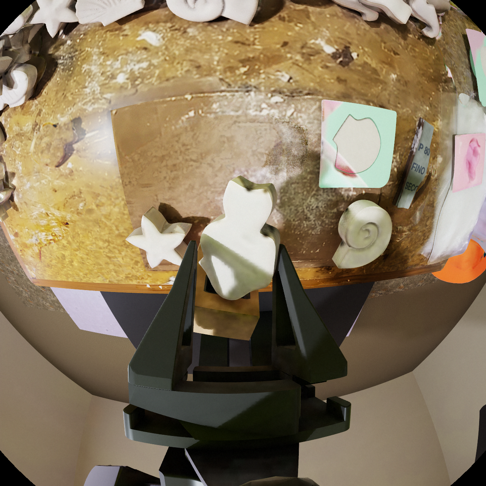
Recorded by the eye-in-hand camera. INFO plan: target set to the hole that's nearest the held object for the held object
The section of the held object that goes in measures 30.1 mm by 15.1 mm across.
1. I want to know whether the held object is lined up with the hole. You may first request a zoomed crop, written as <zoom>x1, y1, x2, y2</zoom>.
<zoom>100, 140, 330, 370</zoom>
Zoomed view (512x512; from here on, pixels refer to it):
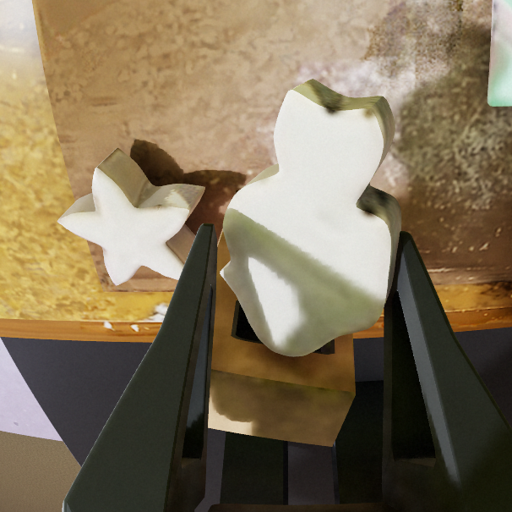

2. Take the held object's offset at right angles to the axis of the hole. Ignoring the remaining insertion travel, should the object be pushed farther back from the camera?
Yes.

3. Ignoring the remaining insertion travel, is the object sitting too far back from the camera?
No.

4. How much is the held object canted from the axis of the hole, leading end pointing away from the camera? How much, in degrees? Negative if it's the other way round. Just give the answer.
1

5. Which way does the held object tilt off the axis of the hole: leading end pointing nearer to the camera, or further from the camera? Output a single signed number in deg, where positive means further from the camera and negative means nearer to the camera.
1

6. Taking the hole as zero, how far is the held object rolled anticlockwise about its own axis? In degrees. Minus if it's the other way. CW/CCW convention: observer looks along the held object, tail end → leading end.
-21

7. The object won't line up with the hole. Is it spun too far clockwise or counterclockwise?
It's spun 21° too far clockwise.

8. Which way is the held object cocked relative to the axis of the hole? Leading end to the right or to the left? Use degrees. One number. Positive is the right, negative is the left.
-1

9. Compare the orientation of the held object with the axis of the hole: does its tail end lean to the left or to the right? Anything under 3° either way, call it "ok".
ok

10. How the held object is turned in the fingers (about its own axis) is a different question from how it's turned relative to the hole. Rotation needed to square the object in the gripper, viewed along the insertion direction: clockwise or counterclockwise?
Counterclockwise

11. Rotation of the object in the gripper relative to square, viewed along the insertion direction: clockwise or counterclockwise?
Clockwise

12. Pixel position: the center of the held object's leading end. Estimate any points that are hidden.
[283, 339]

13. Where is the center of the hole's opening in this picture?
[283, 327]

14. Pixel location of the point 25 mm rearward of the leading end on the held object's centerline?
[298, 281]

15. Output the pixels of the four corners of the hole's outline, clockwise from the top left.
[240, 301], [330, 317], [330, 353], [232, 336]

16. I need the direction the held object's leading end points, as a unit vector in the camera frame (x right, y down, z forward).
[-0.22, 0.81, 0.55]

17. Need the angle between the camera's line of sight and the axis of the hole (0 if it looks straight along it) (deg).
46

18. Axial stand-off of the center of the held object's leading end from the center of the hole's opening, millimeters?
4 mm

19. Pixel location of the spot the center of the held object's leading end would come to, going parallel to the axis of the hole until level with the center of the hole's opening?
[281, 347]

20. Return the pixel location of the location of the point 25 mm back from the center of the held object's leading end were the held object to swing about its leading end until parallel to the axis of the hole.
[297, 279]
